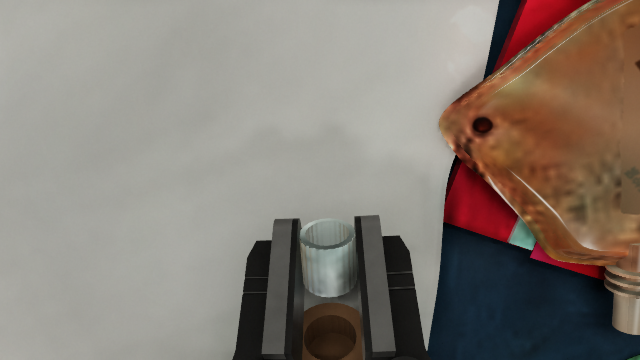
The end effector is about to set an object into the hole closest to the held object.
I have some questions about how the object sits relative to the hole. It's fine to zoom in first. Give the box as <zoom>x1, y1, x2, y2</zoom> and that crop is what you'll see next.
<zoom>240, 180, 420, 360</zoom>
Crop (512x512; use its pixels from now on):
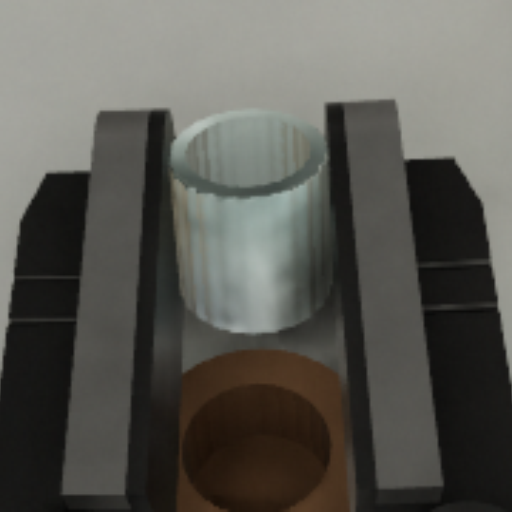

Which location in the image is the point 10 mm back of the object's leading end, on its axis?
(251, 205)

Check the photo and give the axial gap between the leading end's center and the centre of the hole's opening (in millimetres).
21

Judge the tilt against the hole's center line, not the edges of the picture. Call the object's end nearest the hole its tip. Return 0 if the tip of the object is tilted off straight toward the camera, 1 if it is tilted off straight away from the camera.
0

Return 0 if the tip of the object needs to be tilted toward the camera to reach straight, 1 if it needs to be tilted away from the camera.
1

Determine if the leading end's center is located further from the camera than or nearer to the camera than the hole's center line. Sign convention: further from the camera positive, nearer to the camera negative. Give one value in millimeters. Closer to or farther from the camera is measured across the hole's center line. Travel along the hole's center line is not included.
4

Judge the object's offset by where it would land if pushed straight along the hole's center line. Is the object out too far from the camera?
Yes

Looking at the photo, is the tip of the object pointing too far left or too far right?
It's pointing too far left.

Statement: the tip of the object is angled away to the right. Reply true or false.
false

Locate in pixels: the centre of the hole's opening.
(256, 446)

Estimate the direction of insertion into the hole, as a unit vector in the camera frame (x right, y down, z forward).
[0.08, 0.80, 0.59]

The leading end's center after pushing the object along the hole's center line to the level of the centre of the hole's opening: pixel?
(269, 411)

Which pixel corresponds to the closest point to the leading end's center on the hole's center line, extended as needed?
(242, 321)

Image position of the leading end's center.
(256, 285)

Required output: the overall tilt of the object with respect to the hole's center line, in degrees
10
